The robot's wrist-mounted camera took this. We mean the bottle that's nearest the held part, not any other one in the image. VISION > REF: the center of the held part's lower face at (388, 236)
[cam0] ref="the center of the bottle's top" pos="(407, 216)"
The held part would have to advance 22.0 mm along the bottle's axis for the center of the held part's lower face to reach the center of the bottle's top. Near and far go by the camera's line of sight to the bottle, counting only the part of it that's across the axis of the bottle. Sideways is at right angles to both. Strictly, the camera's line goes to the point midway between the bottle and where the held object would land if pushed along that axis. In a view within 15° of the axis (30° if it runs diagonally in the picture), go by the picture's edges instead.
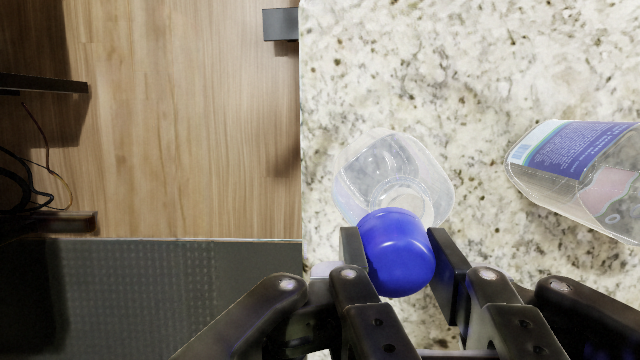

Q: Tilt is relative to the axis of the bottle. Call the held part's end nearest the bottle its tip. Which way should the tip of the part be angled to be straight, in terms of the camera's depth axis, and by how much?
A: Away from the camera, 19°
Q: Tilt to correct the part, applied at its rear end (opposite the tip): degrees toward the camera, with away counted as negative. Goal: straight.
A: 19°
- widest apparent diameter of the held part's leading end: 73 px
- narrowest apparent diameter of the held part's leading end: 58 px
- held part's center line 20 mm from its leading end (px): (396, 269)
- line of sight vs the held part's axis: 38°
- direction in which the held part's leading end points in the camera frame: [-0.01, -0.48, 0.87]
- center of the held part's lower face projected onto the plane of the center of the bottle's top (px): (383, 223)
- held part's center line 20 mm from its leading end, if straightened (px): (394, 252)
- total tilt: 20°
